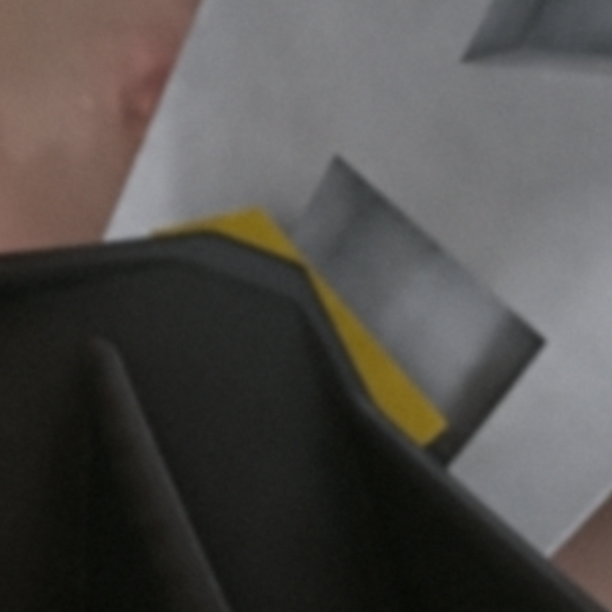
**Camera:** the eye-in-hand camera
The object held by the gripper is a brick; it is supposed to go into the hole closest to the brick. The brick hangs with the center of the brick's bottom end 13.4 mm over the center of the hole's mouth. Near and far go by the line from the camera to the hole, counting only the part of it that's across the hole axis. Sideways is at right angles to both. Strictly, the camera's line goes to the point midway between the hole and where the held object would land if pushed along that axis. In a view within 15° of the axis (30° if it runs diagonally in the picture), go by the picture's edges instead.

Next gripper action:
Tilt the brick's back end 11 degrees to the far side, pivoting on its leading end. Twist it 8 degrees counterclockwise, as seen from its back end. Move the brick 6.3 mm to the near side. Then guide it straight in.
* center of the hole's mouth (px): (372, 344)
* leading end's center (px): (264, 398)
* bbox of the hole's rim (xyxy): [232, 152, 548, 521]
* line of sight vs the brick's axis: 37 degrees
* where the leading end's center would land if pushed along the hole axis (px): (337, 361)
